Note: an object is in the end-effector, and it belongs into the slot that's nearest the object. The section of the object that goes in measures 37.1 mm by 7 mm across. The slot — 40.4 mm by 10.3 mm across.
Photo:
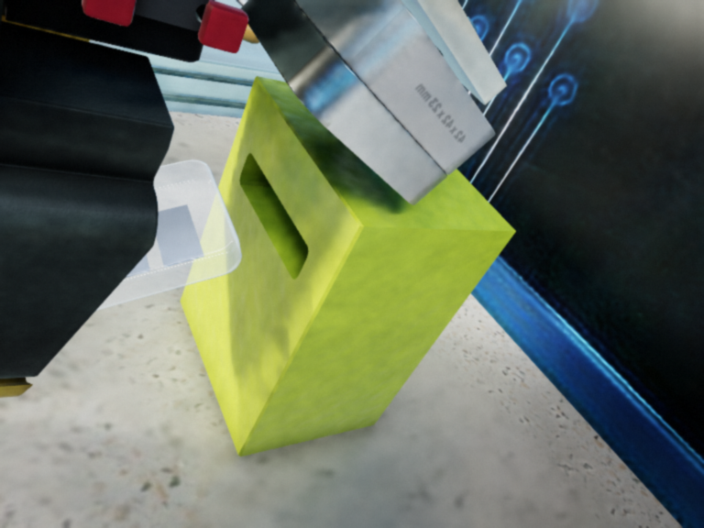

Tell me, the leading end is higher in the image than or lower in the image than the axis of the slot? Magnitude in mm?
1 mm higher

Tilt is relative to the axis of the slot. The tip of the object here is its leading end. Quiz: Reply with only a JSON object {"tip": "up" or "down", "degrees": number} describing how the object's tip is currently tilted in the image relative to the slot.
{"tip": "up", "degrees": 16.7}

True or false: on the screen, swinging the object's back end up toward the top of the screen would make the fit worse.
False

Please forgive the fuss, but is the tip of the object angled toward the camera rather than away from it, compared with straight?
Yes

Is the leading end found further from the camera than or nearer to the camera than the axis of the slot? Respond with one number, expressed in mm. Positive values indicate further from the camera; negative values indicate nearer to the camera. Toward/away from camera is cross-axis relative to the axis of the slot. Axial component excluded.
0

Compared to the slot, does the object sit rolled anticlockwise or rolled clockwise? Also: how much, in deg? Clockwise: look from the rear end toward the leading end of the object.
1.5 degrees anticlockwise

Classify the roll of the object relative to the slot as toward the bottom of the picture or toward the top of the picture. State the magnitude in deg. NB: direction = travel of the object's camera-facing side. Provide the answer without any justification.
1.5 degrees up
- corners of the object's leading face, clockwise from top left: (206, 157), (242, 244), (246, 266), (211, 179)
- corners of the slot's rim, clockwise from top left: (249, 150), (310, 250), (294, 283), (238, 181)
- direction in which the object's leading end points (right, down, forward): [0.92, -0.27, 0.28]
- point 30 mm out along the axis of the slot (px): (150, 207)
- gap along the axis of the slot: 12 mm
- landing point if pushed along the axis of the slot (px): (270, 210)
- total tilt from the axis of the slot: 24.8 degrees
